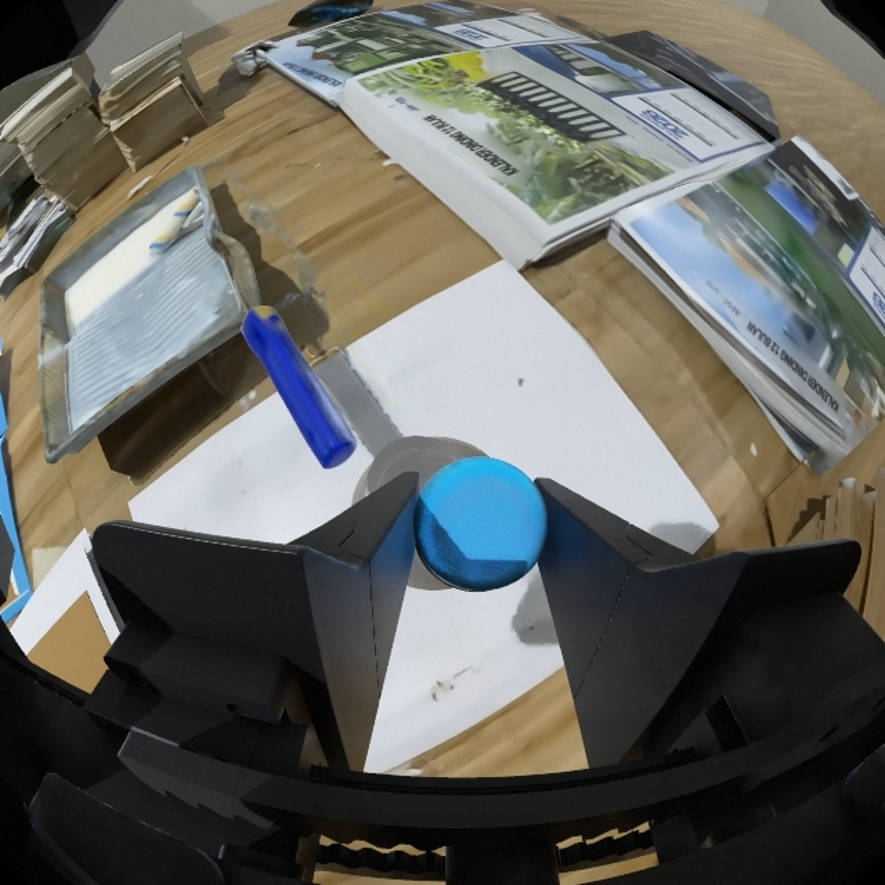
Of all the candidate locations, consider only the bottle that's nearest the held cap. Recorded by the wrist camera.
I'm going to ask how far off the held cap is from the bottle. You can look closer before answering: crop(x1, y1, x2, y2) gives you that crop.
crop(280, 370, 660, 750)
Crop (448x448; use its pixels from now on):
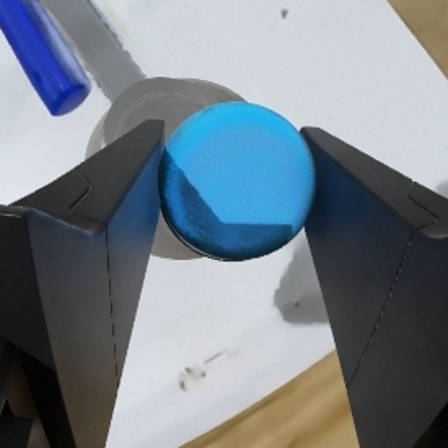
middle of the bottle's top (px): (159, 130)
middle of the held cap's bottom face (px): (230, 189)
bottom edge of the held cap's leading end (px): (231, 262)
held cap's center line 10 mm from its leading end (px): (236, 182)
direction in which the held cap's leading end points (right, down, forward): [-0.05, 0.34, 0.94]
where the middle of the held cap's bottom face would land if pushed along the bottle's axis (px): (229, 190)
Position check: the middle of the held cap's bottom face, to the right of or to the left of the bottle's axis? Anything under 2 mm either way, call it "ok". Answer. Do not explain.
right
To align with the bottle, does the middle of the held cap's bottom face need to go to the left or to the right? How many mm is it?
16 mm left
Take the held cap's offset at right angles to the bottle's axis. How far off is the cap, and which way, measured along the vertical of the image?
14 mm toward the bottom
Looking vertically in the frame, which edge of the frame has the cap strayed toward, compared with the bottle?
The bottom edge
